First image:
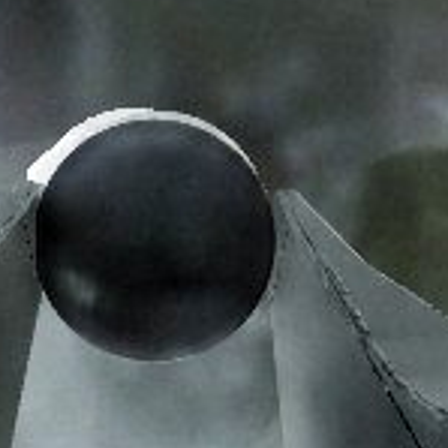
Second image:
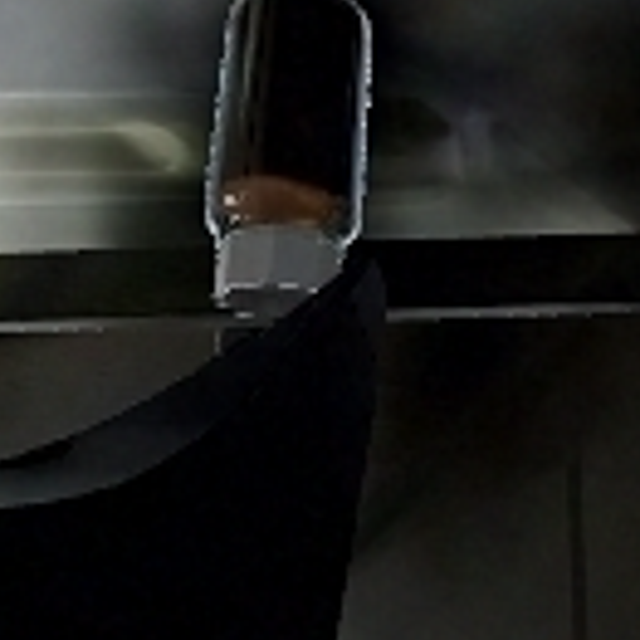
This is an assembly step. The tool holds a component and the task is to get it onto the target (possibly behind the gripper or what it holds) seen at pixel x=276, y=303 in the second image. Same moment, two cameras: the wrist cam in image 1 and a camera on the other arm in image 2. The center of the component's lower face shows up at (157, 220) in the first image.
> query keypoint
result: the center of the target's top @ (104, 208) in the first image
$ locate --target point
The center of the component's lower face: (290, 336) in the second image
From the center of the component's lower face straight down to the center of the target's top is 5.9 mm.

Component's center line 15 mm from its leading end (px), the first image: (154, 237)
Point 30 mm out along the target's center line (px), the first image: (60, 208)
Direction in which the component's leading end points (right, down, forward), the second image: [0.08, -0.97, 0.24]
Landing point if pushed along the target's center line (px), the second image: (292, 315)
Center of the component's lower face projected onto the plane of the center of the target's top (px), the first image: (163, 220)
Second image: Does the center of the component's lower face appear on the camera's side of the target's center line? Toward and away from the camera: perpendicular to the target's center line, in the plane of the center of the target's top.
No
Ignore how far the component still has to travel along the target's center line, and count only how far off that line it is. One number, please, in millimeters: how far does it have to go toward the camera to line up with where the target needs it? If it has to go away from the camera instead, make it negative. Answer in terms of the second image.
+9.7 mm
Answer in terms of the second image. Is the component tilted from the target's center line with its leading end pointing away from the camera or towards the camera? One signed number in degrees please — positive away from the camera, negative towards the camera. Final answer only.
-11
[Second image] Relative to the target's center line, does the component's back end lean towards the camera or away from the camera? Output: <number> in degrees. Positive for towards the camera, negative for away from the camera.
-11
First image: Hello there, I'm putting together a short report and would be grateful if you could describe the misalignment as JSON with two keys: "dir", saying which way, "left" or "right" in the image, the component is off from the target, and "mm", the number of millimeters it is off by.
{"dir": "right", "mm": 10.4}
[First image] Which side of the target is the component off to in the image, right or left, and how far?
Right, 10.4 mm
